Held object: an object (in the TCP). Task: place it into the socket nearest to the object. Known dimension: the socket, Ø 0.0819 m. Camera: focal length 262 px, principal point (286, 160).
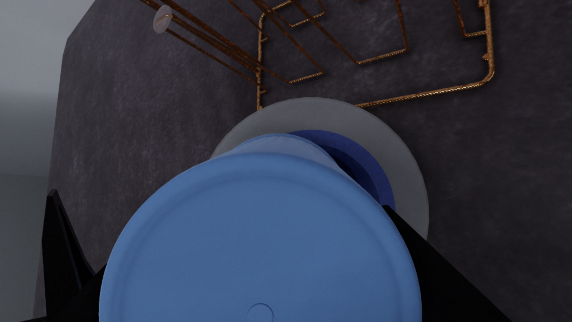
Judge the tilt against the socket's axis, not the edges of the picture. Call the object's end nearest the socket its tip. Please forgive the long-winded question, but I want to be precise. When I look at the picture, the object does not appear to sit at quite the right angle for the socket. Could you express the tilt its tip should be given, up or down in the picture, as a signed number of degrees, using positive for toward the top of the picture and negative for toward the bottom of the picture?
-3°
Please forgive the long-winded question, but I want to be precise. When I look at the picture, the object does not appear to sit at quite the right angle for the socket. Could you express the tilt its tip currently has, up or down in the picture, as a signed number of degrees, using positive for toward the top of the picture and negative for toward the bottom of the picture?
+3°
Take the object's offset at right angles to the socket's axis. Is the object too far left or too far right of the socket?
left
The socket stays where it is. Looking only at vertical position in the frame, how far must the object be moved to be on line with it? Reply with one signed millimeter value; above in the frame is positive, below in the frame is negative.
-5.7 mm
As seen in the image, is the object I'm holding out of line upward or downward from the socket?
upward
